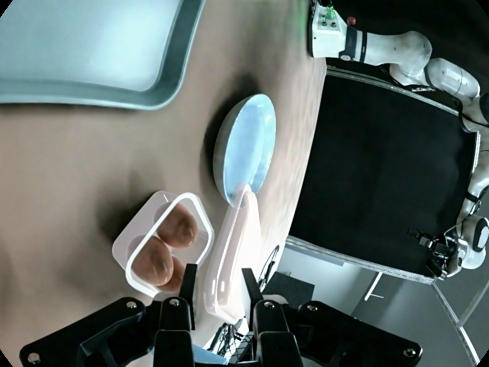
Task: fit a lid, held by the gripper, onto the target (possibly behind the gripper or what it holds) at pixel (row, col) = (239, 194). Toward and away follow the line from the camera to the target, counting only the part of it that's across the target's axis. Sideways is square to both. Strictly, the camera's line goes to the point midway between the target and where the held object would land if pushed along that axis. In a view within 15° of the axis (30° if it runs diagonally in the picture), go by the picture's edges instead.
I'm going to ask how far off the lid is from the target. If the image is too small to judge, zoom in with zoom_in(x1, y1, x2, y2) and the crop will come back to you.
zoom_in(110, 150, 300, 340)
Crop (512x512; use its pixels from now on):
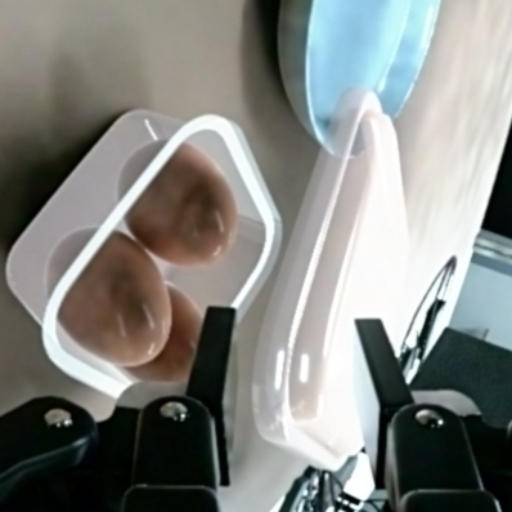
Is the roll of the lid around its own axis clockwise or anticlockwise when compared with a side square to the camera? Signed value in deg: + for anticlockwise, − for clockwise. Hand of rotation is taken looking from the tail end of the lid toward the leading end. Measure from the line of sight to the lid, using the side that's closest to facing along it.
-22
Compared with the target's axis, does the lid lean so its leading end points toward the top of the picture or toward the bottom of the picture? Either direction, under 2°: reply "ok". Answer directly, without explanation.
Down
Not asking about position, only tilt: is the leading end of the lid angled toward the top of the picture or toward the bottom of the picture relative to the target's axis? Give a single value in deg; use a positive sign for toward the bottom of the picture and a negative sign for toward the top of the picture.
15
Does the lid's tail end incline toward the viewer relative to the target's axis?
No
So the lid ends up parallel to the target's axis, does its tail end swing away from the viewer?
No
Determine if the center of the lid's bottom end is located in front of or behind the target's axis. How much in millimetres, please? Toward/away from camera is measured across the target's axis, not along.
2.1 mm in front
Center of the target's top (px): (226,241)
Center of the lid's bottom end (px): (338,296)
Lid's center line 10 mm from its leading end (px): (371,301)
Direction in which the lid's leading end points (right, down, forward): [-0.97, -0.07, 0.24]
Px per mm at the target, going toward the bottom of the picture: 2.9
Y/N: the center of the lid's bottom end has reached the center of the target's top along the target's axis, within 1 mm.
No
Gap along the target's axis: 43.9 mm
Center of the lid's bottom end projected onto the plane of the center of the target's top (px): (223,240)
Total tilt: 15°
